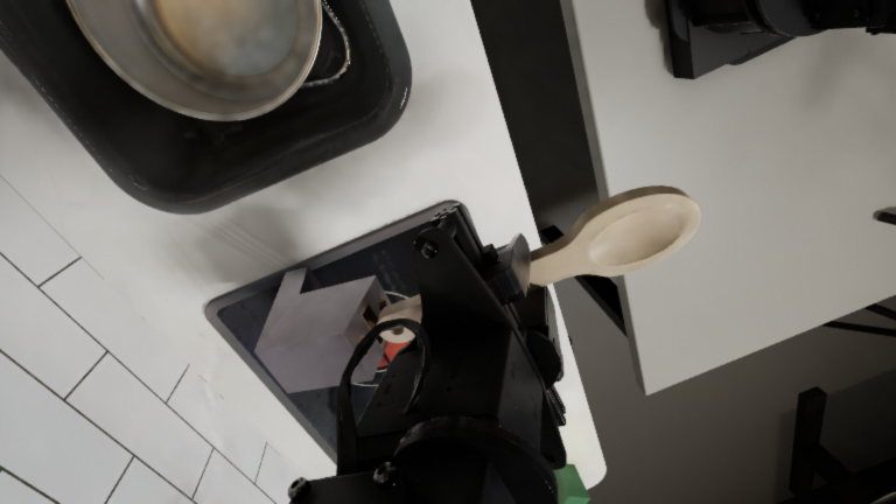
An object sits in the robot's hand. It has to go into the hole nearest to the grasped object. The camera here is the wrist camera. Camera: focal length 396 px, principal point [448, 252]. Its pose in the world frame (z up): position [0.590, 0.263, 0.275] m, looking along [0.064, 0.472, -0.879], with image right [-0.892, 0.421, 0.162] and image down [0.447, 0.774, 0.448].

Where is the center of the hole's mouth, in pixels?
[374, 324]
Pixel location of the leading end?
[380, 330]
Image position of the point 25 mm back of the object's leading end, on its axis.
[423, 313]
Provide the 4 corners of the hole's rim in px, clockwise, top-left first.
[368, 304], [385, 333], [380, 345], [362, 315]
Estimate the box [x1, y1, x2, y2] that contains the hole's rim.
[362, 304, 385, 345]
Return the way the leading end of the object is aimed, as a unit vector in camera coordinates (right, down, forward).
[-0.88, 0.38, 0.28]
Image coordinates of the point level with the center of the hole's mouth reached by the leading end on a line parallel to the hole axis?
[375, 331]
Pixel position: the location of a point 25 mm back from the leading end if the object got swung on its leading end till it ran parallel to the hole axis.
[424, 321]
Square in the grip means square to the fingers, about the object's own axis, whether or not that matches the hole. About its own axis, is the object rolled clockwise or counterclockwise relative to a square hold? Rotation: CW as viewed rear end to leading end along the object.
Counterclockwise
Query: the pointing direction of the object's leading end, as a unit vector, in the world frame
[0.97, 0.06, -0.22]
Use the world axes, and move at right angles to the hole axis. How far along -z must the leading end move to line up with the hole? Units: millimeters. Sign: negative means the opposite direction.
1.9
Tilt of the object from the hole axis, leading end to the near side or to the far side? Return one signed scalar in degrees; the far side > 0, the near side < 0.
-1
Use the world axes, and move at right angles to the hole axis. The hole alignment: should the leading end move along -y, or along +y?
-y
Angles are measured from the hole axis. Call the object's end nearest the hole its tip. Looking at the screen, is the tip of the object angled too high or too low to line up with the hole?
Too low
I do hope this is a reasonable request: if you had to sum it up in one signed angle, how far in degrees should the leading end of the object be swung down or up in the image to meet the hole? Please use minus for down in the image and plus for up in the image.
+9°
